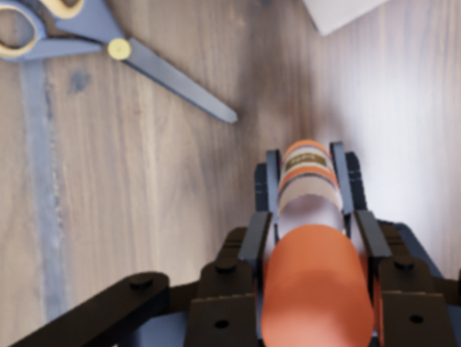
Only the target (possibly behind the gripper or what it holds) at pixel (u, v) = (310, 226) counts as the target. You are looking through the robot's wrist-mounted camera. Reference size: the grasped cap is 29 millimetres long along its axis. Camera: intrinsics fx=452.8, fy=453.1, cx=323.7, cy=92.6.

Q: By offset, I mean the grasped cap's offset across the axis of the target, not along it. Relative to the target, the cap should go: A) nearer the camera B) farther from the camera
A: A

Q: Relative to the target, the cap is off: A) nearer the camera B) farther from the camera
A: B
